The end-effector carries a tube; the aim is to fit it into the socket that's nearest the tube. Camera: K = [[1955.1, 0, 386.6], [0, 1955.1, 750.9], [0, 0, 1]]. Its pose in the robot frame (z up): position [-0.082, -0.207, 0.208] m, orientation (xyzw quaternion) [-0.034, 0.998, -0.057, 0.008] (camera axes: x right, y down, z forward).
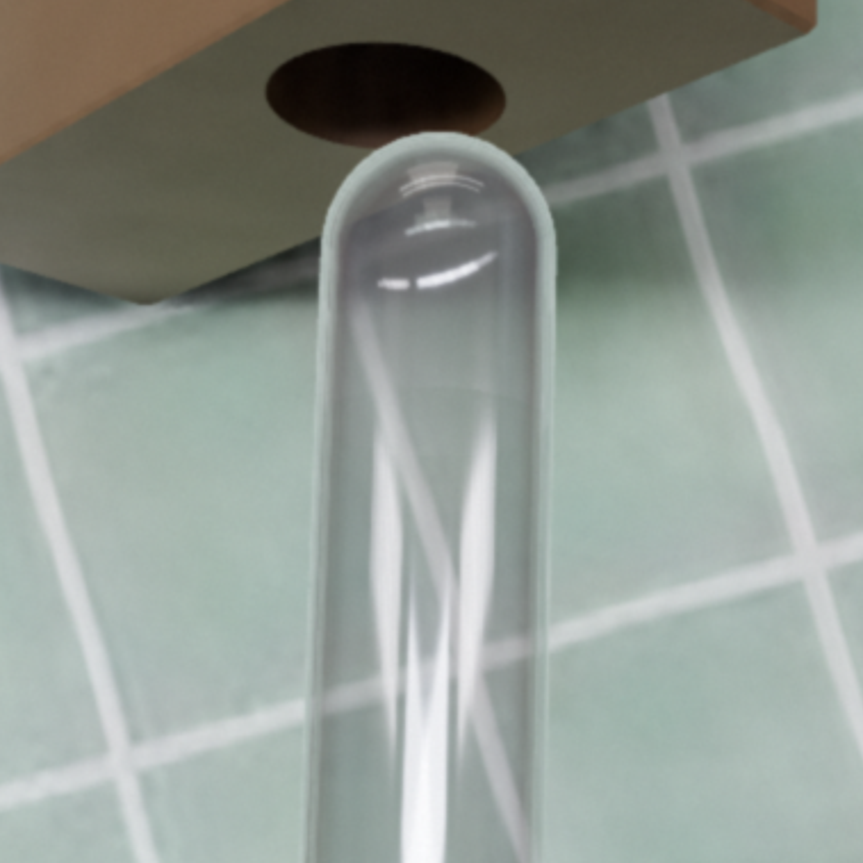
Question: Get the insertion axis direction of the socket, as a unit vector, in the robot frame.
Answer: [0.03, -1.00, 0.00]
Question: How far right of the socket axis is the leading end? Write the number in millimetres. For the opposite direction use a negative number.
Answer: +5
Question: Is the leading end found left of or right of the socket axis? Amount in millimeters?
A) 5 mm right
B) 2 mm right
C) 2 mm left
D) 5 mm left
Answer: A
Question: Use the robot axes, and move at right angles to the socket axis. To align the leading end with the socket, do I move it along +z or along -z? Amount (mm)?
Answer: 0 mm
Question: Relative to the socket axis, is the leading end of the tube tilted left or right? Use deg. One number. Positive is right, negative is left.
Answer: -1
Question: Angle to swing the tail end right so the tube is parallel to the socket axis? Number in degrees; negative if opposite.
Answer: -1
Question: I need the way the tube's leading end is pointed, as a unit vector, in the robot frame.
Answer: [0.04, -1.00, -0.03]
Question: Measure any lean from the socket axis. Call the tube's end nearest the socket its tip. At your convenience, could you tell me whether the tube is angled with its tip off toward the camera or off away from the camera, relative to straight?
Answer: Away
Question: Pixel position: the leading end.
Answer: [441, 144]
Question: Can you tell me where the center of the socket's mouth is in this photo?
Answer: [385, 99]
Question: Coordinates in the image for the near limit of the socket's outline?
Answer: [386, 42]
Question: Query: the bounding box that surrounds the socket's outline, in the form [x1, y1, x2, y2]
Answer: [265, 42, 505, 149]
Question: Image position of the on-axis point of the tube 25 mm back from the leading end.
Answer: [433, 435]
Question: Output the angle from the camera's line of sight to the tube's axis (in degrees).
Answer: 65
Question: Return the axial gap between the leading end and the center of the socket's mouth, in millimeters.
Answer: 4
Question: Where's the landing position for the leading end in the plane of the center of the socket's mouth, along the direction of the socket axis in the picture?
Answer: [443, 100]
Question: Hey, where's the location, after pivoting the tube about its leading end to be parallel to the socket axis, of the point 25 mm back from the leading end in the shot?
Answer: [429, 437]
